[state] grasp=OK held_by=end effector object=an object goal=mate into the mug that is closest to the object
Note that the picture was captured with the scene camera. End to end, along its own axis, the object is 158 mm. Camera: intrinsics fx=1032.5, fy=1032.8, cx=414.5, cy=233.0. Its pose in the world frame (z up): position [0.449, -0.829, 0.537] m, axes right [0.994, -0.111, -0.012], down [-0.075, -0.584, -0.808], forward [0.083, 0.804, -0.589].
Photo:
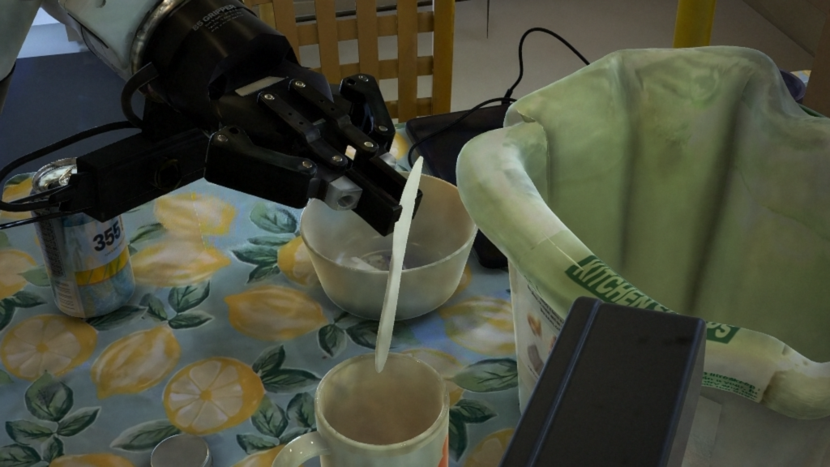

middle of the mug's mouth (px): (381, 398)
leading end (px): (378, 372)
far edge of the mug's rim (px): (379, 355)
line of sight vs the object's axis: 46°
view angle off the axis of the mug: 45°
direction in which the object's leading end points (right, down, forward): [-0.14, 0.79, 0.59]
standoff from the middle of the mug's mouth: 9.7 mm
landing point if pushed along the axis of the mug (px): (379, 383)
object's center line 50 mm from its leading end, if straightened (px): (376, 310)
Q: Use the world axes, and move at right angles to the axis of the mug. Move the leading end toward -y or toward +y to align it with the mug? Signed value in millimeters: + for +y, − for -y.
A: -12.9
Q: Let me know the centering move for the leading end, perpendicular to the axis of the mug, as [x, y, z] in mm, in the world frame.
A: [0.4, -12.9, 0.0]
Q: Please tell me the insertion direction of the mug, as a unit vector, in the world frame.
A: [0.00, 0.00, -1.00]
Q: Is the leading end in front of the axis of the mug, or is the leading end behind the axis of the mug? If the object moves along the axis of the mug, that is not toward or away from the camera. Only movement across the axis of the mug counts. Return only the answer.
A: behind
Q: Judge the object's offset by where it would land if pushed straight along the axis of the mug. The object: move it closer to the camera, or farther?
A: Closer
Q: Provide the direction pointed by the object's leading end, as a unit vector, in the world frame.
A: [-0.15, 0.03, -0.99]
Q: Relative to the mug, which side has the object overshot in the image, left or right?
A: Left
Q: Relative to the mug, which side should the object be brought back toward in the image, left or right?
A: Right
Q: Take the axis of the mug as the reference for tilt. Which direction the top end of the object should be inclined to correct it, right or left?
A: It should be inclined to the left.
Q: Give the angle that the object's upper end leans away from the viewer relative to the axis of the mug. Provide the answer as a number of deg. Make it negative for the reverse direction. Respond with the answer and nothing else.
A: -1
